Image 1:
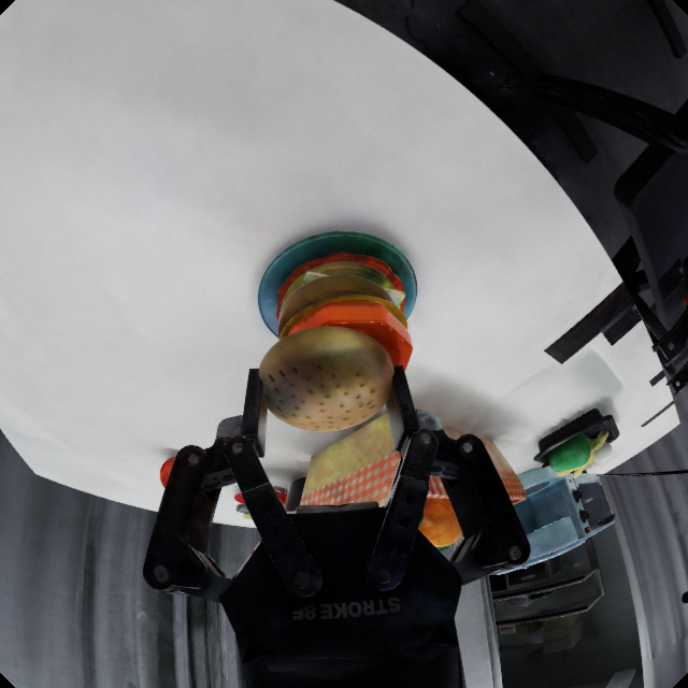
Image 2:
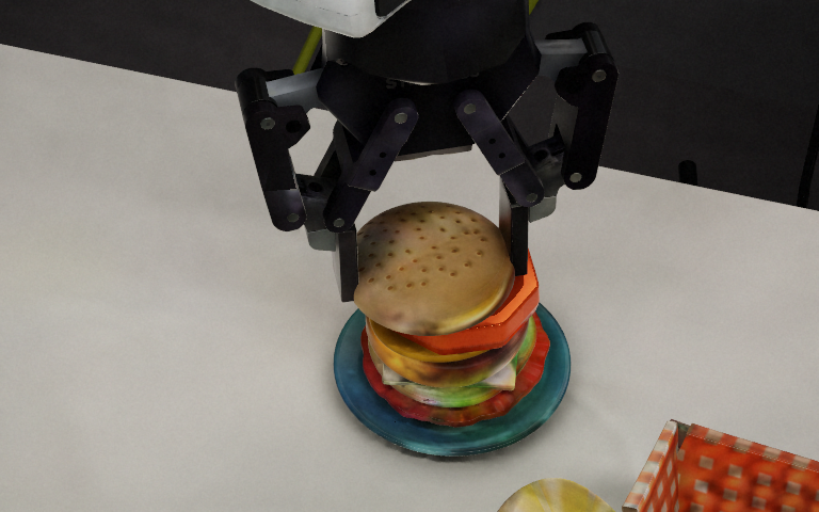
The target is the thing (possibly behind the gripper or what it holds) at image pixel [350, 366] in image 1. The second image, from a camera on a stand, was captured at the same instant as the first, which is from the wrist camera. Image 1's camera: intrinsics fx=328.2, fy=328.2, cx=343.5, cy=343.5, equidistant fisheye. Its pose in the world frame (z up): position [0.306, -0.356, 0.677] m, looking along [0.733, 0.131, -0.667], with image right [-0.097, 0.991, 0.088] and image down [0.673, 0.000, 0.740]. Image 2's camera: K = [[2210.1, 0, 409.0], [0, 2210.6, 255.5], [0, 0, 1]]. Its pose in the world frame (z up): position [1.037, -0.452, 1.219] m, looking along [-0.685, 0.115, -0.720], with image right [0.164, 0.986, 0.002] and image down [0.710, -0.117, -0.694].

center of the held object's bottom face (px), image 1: (325, 375)
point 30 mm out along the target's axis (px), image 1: (356, 417)
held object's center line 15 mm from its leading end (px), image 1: (327, 399)
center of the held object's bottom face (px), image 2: (429, 278)
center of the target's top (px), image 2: (458, 272)
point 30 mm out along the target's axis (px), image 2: (459, 219)
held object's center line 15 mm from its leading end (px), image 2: (428, 250)
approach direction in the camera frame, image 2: [0.00, 0.69, 0.72]
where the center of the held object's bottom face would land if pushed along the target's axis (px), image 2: (429, 283)
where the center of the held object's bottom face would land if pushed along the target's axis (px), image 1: (325, 371)

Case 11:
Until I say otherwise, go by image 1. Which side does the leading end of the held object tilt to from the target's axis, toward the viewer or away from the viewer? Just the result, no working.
away

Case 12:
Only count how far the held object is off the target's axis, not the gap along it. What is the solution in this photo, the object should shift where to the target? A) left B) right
B

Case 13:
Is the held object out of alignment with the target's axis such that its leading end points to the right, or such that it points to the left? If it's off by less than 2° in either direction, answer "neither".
neither

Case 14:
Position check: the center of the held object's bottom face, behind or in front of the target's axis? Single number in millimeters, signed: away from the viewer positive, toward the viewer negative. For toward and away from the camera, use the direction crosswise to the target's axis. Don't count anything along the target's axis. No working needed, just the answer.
+2.3
